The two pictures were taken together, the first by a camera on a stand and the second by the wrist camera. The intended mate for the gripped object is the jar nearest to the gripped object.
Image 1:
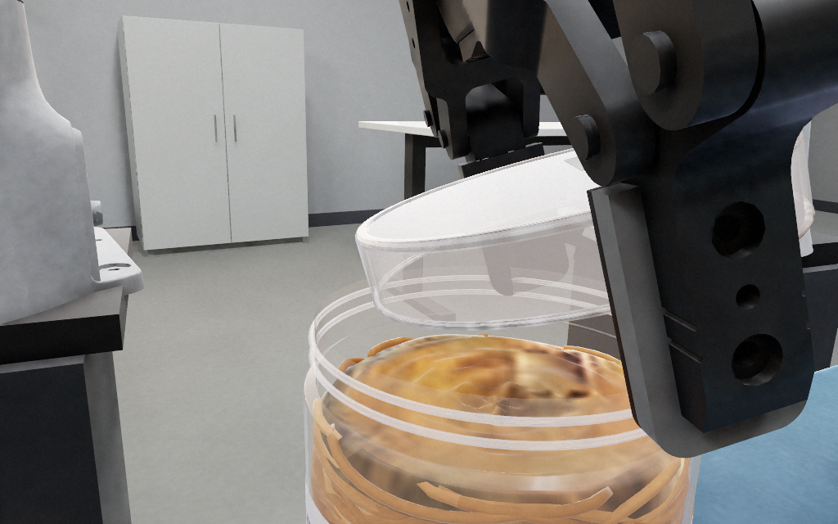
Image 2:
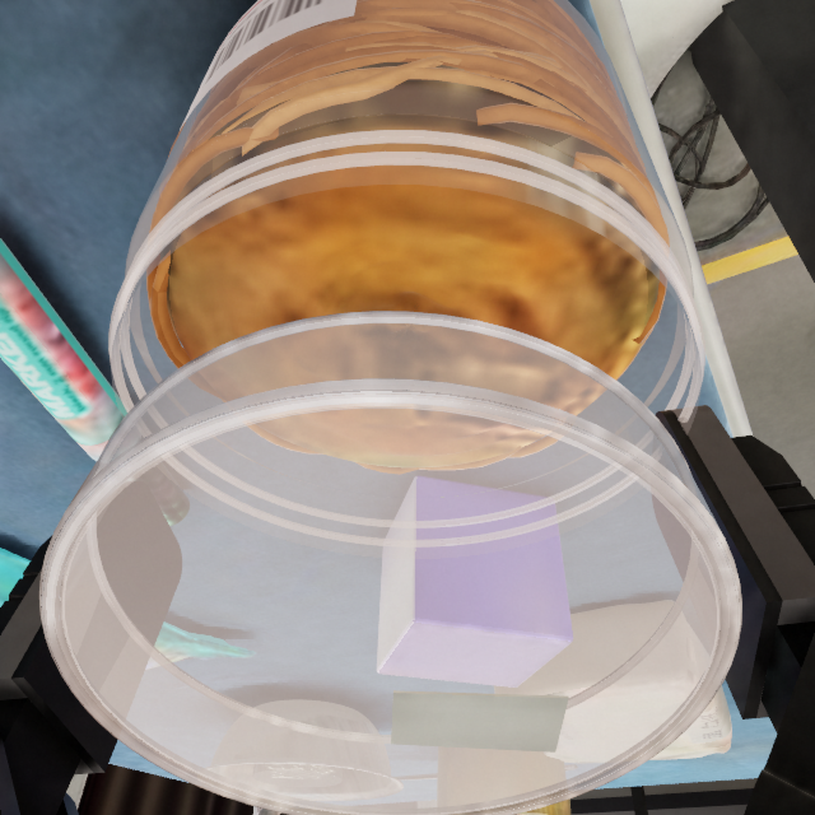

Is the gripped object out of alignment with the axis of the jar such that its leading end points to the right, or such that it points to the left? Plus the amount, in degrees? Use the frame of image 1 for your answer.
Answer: right, 16.4 degrees

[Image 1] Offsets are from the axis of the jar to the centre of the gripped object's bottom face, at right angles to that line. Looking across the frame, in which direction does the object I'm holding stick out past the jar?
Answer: To the right.

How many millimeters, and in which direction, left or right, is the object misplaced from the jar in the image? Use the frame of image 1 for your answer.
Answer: 13.3 mm, right
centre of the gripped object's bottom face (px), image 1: [572, 245]
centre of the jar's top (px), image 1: [500, 326]
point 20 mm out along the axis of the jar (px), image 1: [505, 233]
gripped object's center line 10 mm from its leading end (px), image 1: [561, 197]
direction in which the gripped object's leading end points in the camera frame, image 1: [0.26, 0.94, 0.22]
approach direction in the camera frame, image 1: [-0.02, 0.97, 0.25]
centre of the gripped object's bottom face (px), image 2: [393, 578]
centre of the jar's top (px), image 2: [405, 416]
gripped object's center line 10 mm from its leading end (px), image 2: [391, 639]
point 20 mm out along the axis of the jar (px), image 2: [401, 545]
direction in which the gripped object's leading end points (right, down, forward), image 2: [0.01, -0.57, 0.82]
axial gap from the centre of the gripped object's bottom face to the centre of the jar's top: 18.2 mm
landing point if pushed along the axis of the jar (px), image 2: [398, 469]
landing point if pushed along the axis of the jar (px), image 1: [564, 330]

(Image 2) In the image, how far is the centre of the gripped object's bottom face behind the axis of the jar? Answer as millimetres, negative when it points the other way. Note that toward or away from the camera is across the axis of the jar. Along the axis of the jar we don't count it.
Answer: 13.3

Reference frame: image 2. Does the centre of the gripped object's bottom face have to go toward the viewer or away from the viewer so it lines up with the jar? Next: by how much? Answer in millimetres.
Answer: toward, 13.3 mm
